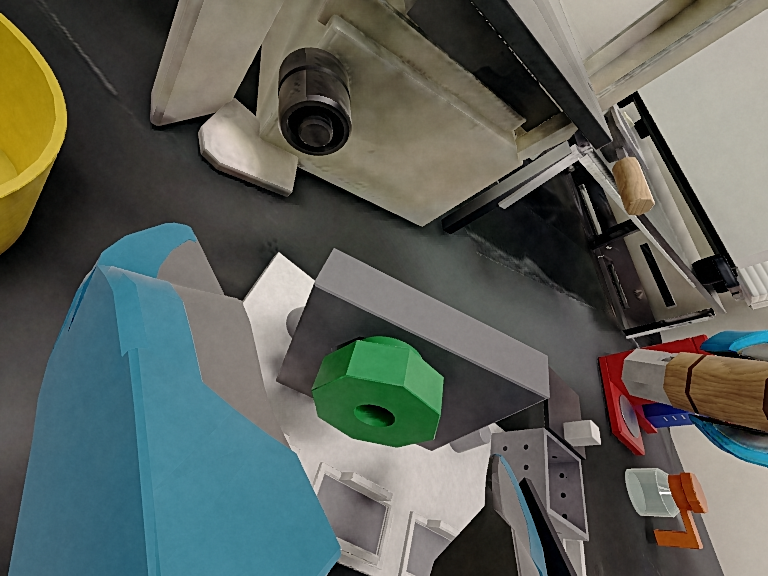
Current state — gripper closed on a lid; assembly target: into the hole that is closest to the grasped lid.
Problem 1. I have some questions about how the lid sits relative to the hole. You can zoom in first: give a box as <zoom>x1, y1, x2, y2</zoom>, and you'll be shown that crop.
<zoom>260, 220, 540, 500</zoom>
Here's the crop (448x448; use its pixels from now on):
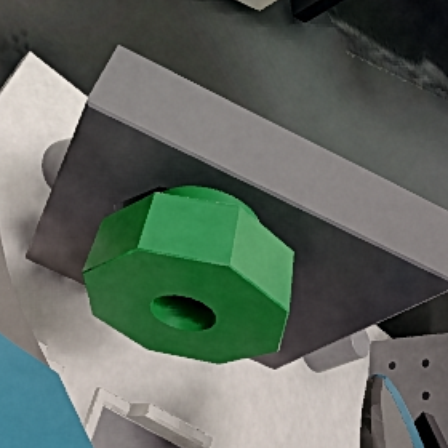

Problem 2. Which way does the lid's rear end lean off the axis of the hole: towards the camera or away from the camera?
towards

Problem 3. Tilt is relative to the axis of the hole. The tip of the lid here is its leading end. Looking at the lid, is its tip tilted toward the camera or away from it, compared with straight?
away

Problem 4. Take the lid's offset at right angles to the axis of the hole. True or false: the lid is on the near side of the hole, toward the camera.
True

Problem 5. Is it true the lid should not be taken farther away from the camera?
No

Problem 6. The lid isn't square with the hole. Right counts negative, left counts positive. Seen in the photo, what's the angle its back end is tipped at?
-4°

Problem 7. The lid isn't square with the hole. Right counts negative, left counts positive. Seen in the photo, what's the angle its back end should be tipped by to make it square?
4°

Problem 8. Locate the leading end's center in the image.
[203, 224]

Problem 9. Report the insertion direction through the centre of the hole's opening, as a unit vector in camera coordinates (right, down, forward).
[0.27, -0.70, 0.66]

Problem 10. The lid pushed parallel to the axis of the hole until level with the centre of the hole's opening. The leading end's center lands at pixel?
[207, 209]
